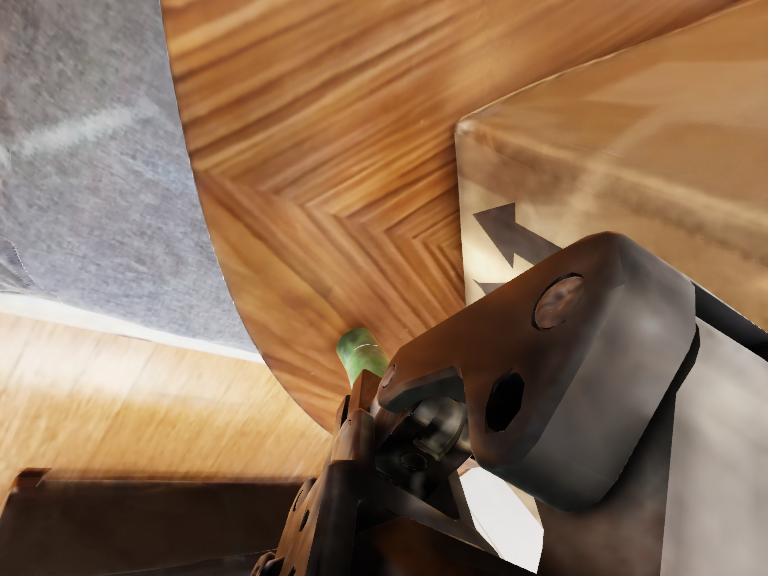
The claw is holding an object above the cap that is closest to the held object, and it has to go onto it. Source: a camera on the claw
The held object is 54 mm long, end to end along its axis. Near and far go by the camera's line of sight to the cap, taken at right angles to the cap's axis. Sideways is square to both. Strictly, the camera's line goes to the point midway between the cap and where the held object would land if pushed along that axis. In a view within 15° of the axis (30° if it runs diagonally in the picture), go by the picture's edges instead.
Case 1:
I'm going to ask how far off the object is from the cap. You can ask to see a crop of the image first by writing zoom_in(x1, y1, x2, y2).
zoom_in(320, 300, 420, 400)
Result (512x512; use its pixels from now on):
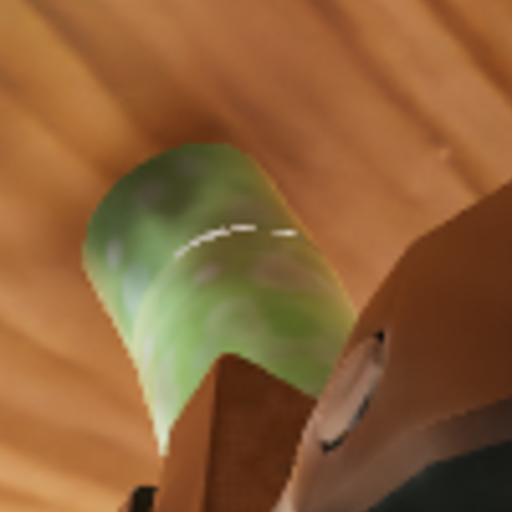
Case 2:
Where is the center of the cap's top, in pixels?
(215, 282)
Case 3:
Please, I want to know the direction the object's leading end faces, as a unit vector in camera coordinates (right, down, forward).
[-0.24, -0.31, 0.92]
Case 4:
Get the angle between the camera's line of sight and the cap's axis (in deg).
47
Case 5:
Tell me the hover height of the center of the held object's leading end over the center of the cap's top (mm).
4
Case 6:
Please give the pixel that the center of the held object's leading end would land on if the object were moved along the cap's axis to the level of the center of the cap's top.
(214, 276)
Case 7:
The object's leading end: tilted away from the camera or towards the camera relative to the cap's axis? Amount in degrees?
18° away
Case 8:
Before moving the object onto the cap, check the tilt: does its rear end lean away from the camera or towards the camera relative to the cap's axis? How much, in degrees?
18° towards
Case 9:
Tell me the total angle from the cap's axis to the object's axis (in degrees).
18
